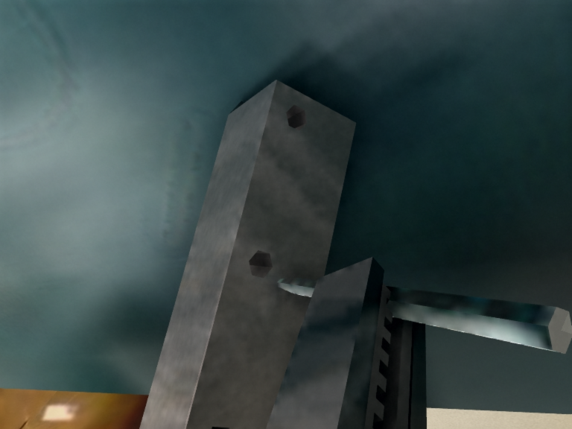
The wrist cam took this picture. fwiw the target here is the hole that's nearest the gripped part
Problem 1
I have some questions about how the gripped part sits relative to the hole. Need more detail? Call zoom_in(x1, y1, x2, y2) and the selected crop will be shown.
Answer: zoom_in(230, 220, 350, 340)
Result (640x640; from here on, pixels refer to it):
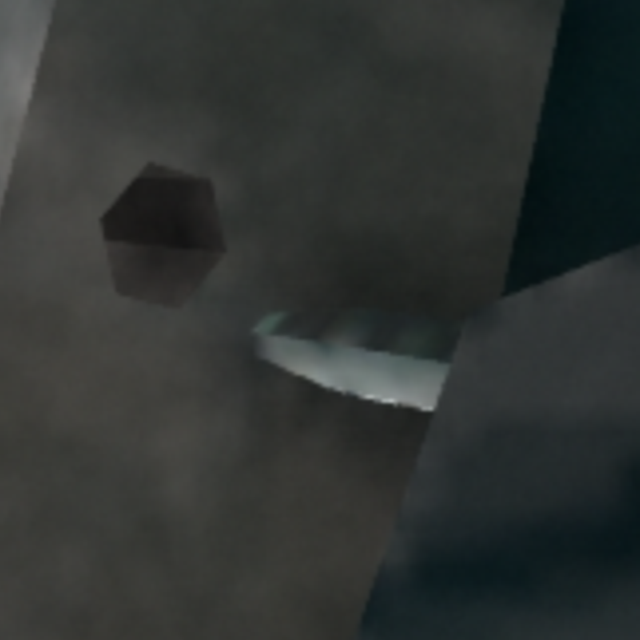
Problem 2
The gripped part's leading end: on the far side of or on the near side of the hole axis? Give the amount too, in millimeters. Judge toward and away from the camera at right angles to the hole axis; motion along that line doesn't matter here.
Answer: 5.8 mm to the far side
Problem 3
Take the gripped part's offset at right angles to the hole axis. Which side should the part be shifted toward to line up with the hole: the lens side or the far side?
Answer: the lens side
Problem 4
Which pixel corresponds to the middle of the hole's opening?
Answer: (164, 236)
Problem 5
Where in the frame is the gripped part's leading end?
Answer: (271, 338)
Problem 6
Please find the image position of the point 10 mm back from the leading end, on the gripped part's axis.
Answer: (381, 355)
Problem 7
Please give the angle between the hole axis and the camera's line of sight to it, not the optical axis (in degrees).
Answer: 27
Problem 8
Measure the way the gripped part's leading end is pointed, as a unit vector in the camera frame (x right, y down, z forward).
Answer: [-0.51, 0.07, 0.86]
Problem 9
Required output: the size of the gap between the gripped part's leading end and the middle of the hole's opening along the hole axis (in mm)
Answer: 1.6
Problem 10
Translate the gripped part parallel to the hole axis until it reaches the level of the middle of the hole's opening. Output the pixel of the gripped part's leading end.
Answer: (255, 335)
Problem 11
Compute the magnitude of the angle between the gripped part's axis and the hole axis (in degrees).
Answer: 0
